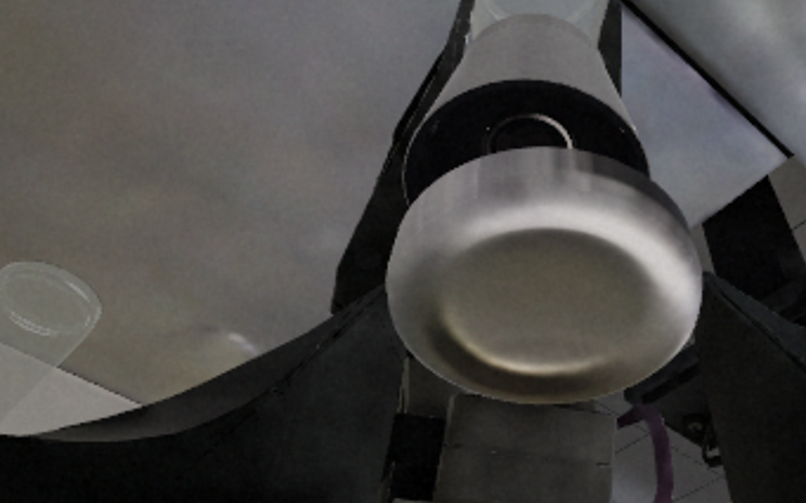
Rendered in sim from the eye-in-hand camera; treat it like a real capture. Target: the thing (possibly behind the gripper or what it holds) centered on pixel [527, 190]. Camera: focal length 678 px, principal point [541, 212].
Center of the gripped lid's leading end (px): [544, 272]
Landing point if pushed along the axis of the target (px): [545, 192]
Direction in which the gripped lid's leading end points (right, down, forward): [0.00, -0.63, 0.78]
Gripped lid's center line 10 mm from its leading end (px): [544, 306]
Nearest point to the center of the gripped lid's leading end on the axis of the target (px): [522, 269]
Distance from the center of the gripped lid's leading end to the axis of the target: 5 mm
